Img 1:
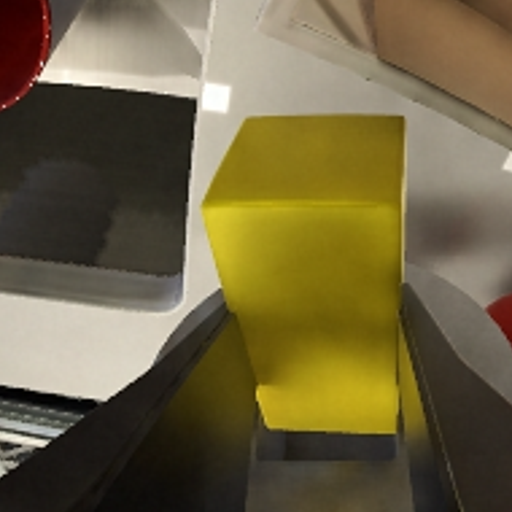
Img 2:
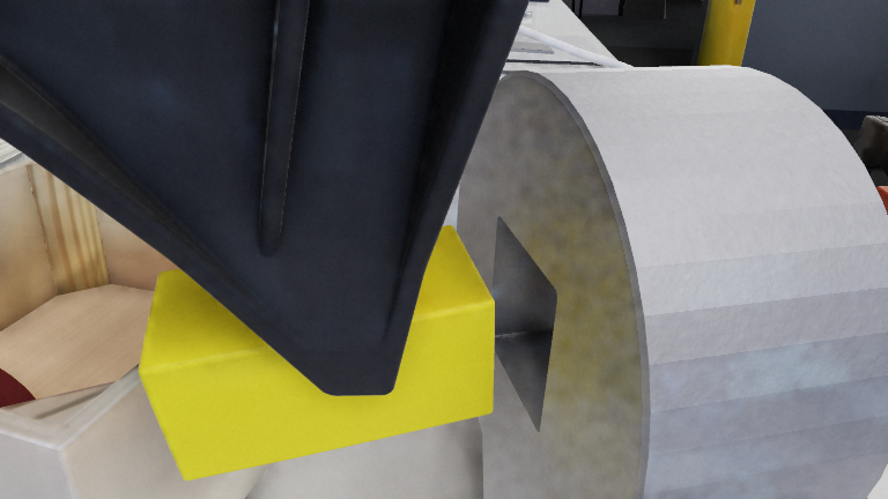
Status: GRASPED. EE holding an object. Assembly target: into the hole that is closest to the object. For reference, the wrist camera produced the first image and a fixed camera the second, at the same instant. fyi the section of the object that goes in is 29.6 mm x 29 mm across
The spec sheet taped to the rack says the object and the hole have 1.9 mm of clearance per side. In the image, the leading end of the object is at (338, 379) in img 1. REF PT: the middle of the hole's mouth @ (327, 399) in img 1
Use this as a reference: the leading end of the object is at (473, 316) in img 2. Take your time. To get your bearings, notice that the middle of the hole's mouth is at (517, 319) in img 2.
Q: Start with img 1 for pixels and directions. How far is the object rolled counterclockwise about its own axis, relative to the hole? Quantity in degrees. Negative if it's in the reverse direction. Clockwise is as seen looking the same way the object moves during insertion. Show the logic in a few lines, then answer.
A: Across its leading end, its midline runs from (277, 377) to (400, 381)
Matched to the hole, that would run from (276, 381) to (400, 378)
So it's rolled about 4° clockwise
Final answer: -4
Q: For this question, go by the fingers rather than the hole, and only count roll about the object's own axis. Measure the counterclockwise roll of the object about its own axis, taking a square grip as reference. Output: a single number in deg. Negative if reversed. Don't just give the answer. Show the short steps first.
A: Across its leading end, its midline runs from (277, 377) to (400, 381)
Square in the fingers, that would run from (276, 381) to (400, 377)
So it's rolled about 5° clockwise
Final answer: -5
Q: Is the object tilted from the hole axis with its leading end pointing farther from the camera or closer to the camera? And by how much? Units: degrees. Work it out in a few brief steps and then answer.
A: Leading end at (338, 379)
50 mm back along its center line: (313, 202)
If it were straight, that would be at (315, 218)
The difference has a component of 17.1 px farther from the camera
At about 3.98 px/mm, that's 17.1 / 3.98 = 4.3 mm
Its tail end leans asin(4.3 / 50) = 5° that way, so its leading end points closer to the camera
Final answer: Closer, 5 degrees
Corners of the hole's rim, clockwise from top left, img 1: (266, 345), (394, 342), (398, 459), (254, 461)
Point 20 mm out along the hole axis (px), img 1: (319, 352)
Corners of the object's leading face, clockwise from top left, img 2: (453, 222), (496, 301), (495, 416), (456, 327)
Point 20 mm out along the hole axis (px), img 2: (422, 330)
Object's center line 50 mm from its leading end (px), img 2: (223, 364)
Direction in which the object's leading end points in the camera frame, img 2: [0.97, -0.16, 0.20]
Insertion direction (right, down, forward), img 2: [0.97, -0.08, 0.23]
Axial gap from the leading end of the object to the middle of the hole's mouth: 8.4 mm
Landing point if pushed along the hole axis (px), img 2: (512, 312)
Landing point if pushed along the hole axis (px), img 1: (340, 397)
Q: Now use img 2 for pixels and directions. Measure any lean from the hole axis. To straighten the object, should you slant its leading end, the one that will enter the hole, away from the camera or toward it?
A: away
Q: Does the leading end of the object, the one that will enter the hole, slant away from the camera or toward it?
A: toward
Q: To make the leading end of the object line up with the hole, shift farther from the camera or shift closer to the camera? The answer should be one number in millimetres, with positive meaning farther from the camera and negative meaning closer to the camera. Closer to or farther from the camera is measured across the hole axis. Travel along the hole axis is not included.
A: -2.7
